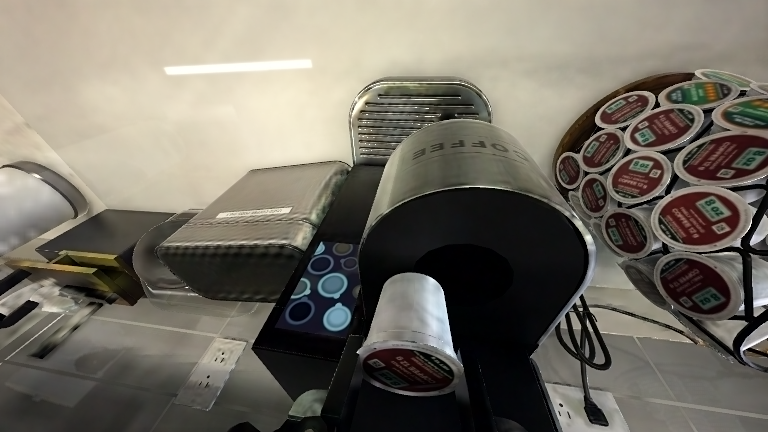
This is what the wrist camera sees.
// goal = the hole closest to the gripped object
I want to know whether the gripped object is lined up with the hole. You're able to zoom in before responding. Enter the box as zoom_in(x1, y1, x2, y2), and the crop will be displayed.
zoom_in(270, 92, 610, 432)
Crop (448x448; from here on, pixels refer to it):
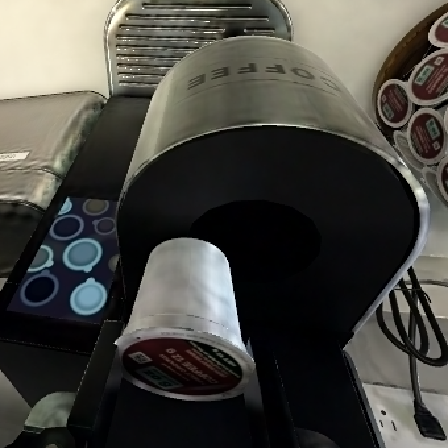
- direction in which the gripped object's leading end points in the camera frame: [0.15, -0.56, 0.81]
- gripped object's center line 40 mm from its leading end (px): (181, 353)
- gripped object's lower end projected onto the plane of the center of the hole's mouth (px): (188, 254)
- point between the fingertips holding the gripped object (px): (182, 346)
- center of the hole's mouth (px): (250, 245)
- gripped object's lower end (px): (188, 262)
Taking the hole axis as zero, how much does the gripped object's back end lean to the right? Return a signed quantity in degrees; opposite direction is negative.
1
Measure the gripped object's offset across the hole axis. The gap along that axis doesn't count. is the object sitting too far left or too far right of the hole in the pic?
too far left
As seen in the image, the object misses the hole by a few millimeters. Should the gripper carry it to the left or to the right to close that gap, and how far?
To the right, 27.6 mm
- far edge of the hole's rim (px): (247, 281)
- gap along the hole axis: 4.4 mm
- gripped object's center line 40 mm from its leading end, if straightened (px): (181, 357)
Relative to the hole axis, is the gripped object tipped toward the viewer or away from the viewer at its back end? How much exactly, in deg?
toward, 4°
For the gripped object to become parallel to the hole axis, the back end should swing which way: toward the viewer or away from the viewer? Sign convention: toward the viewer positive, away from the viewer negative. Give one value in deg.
-4
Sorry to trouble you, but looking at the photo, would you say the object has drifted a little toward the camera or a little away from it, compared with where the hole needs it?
away
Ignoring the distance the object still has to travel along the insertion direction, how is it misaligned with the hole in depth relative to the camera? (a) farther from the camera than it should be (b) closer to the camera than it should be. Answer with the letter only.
a
